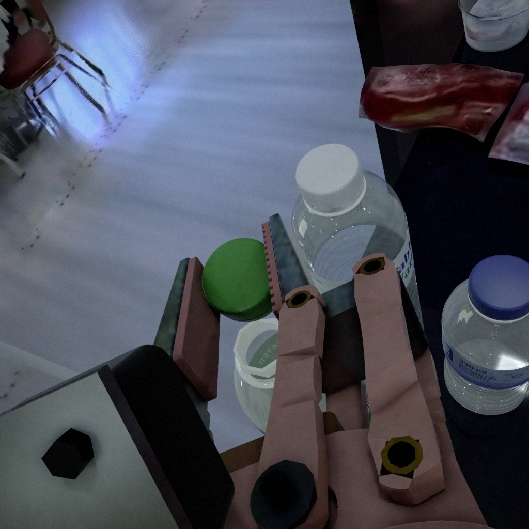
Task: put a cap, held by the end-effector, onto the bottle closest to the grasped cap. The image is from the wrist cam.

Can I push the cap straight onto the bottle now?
Not yet. Swing the cap's rear end 7 degrees up in the image, pivoting on its leading end. Shift the cap 7 mm left and 13 mm down in the image. Then guide it straight on.

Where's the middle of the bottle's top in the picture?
(259, 344)

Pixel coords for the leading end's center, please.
(249, 284)

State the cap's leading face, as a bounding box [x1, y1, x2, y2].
[213, 248, 286, 322]

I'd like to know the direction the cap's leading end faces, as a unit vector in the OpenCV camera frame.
[0.34, 0.36, 0.87]

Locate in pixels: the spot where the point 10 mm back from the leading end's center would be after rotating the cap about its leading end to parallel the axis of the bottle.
(238, 272)

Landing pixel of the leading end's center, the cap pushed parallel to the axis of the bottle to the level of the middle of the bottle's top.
(274, 313)
